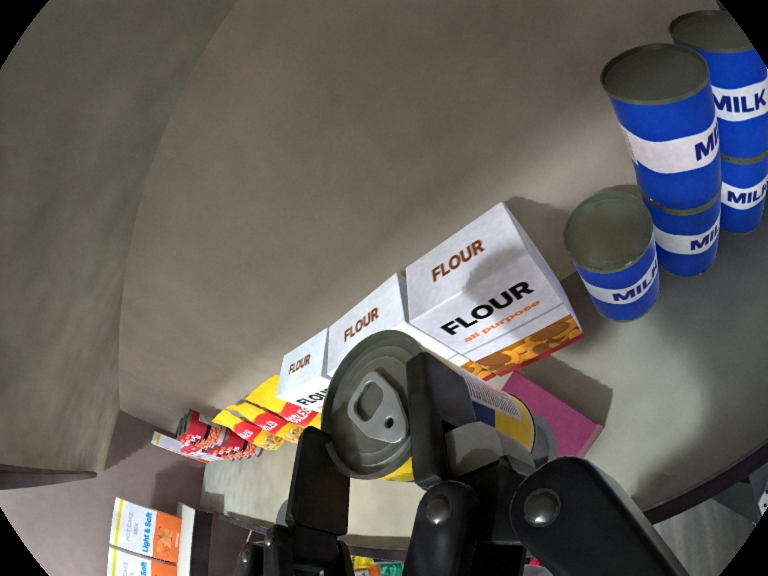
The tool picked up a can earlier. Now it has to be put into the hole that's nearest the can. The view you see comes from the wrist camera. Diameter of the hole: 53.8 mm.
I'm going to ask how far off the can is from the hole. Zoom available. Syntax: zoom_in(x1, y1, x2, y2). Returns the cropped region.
zoom_in(220, 166, 630, 576)
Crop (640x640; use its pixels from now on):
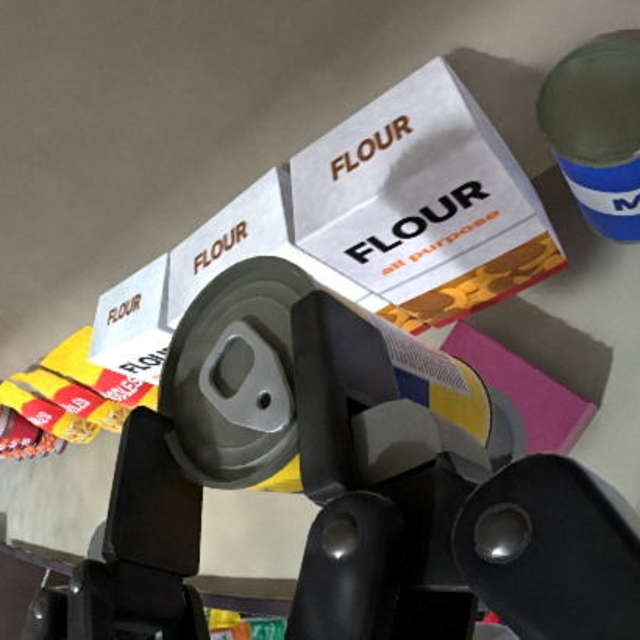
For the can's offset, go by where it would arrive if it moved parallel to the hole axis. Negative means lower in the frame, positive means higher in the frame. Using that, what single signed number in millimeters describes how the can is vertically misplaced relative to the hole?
+7 mm
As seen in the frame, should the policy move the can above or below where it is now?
Below
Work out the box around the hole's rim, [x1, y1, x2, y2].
[412, 394, 513, 502]
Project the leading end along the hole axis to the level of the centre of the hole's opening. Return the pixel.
[490, 438]
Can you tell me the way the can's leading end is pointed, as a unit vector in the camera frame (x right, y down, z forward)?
[0.70, 0.48, 0.52]
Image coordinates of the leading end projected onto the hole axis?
[387, 437]
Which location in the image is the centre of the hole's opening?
[461, 448]
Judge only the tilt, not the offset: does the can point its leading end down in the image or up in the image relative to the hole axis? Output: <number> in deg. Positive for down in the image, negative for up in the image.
+1
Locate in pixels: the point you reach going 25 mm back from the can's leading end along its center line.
[389, 416]
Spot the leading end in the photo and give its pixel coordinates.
[424, 425]
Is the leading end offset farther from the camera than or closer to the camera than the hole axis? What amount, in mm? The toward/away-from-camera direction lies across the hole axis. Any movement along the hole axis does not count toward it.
14 mm closer
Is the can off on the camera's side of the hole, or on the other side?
the camera's side
